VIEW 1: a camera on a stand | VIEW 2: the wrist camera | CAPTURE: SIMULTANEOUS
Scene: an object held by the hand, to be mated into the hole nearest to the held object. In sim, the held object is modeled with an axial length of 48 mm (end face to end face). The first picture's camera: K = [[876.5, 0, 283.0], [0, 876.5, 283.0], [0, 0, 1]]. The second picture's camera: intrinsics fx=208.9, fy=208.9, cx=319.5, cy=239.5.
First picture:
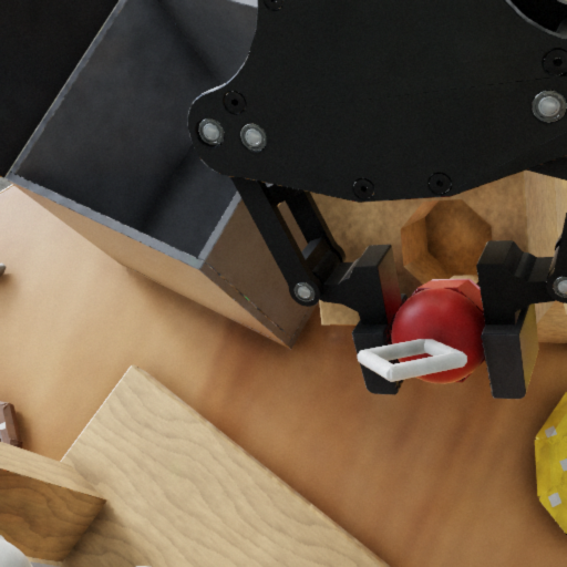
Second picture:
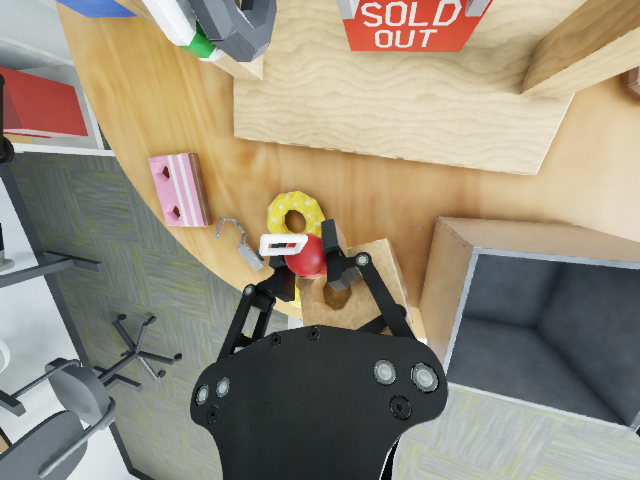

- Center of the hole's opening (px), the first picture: (446, 246)
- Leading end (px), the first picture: (454, 323)
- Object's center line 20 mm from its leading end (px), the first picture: (431, 342)
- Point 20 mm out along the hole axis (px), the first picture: (419, 263)
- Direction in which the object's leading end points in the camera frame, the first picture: [0.43, -0.16, 0.89]
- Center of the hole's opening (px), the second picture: (330, 289)
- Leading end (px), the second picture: (316, 258)
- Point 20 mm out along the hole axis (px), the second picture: (317, 285)
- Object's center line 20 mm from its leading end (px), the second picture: (299, 252)
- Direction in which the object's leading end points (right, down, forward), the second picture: [0.38, 0.23, 0.89]
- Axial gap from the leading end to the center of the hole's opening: 7.5 mm
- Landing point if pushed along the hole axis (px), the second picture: (320, 261)
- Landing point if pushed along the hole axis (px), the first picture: (463, 315)

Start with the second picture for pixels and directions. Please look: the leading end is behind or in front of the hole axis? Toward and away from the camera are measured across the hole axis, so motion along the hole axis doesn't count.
Behind

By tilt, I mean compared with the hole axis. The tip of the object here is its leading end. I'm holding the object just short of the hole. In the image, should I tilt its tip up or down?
Down

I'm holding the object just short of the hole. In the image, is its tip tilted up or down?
Up

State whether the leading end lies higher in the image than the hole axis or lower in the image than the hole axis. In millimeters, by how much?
12.4 mm higher

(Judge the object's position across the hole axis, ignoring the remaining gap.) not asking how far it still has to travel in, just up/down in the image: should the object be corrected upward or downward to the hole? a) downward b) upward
a

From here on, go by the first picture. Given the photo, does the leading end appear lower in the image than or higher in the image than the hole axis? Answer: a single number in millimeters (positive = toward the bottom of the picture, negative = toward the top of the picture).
+17.0

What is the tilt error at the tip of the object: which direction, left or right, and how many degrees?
Left, 1.9°

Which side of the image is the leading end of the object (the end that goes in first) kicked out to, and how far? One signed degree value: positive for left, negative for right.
1.9°
